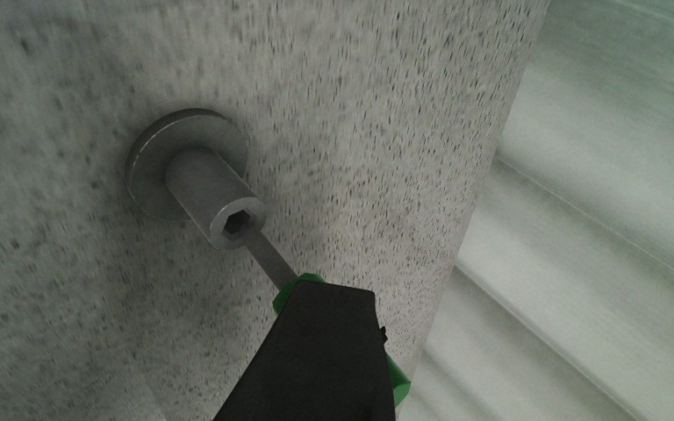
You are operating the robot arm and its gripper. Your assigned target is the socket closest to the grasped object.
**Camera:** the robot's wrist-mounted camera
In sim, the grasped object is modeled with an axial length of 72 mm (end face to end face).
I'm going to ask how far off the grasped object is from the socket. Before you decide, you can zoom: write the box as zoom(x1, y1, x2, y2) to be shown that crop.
zoom(190, 180, 300, 290)
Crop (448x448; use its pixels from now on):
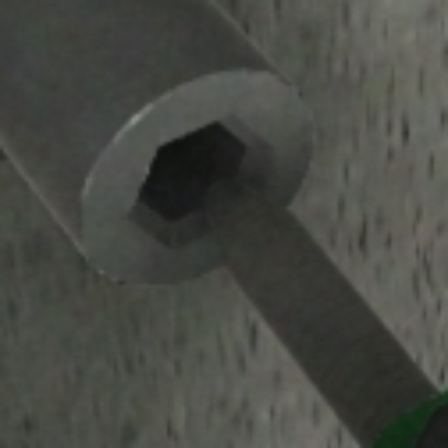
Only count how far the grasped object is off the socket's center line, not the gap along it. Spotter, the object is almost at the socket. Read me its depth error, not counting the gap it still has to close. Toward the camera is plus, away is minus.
+1.6 mm
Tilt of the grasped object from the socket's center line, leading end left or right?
Right
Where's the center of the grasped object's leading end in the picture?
(219, 190)
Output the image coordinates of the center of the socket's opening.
(202, 183)
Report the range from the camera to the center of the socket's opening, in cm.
16.1 cm
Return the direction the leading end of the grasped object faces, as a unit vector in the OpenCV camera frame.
[-0.59, -0.59, 0.55]
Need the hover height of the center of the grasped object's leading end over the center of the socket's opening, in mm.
3.2 mm
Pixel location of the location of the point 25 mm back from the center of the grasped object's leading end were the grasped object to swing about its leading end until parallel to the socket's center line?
(391, 389)
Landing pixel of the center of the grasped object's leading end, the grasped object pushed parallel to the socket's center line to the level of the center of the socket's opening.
(200, 168)
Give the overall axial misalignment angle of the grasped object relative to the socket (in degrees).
2°
